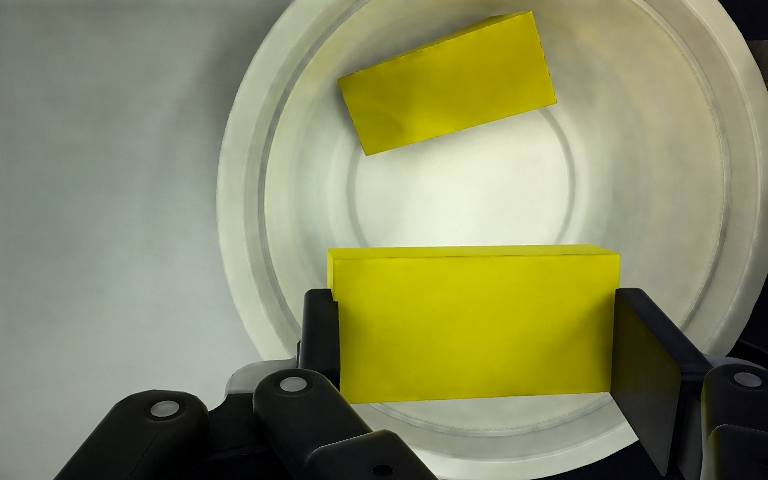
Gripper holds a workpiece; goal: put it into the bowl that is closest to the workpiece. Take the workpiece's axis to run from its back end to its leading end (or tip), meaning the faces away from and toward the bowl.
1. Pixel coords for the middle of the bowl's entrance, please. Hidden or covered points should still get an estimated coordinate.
[512, 207]
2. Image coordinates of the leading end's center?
[461, 312]
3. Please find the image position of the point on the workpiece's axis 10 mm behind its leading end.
[473, 322]
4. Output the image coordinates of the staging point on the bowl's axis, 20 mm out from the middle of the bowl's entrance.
[536, 216]
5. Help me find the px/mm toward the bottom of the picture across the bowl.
3.8
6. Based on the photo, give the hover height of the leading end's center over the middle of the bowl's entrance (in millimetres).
35.3 mm
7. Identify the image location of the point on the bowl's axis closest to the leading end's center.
[558, 224]
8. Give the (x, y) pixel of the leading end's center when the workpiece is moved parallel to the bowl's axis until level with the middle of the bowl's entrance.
[431, 280]
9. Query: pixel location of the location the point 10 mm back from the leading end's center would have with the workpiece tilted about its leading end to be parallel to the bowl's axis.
[472, 323]
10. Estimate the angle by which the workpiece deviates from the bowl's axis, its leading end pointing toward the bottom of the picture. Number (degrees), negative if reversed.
+1
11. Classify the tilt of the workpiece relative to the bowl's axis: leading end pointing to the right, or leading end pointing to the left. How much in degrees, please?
Left, 1 degree
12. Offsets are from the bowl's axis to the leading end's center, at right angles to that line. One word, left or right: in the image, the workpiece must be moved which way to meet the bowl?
right
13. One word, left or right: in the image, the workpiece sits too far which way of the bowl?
left
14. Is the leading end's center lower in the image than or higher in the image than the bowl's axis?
Lower
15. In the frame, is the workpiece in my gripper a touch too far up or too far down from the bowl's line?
down
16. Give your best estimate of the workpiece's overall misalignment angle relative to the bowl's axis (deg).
2 degrees
